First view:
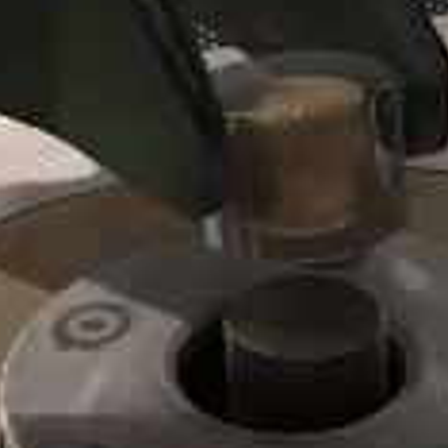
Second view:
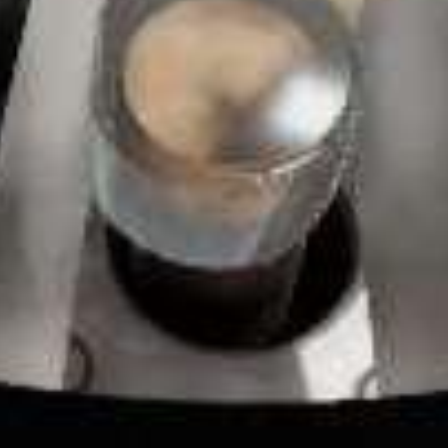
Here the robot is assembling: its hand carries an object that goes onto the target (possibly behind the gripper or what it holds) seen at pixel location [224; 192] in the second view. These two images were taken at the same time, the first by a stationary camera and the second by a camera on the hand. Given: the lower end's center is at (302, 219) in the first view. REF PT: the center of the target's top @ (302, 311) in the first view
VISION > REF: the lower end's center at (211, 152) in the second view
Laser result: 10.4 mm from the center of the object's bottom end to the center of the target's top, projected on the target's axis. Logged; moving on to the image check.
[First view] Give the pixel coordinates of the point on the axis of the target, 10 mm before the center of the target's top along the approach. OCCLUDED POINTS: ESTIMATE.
(298, 233)

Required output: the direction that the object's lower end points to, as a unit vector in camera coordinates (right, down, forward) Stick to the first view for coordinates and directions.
[0.14, 0.97, 0.18]

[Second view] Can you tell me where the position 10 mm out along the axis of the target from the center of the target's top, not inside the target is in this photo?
(231, 139)

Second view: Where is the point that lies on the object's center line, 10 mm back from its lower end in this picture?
(219, 101)

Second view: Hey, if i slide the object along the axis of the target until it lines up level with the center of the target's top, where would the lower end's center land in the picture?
(205, 207)

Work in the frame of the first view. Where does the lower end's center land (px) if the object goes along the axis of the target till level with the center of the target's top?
(306, 299)

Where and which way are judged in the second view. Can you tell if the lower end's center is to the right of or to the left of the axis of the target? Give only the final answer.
Left

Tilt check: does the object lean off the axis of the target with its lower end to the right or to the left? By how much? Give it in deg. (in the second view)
Left, 1 degree

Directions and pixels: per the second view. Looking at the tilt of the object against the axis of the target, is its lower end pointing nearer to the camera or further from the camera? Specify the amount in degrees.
Further, 5 degrees

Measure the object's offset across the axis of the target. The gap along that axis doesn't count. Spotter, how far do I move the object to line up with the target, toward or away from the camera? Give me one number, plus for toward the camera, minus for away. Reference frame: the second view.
-2.1 mm

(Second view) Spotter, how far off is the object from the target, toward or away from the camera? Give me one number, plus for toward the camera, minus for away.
+2.1 mm
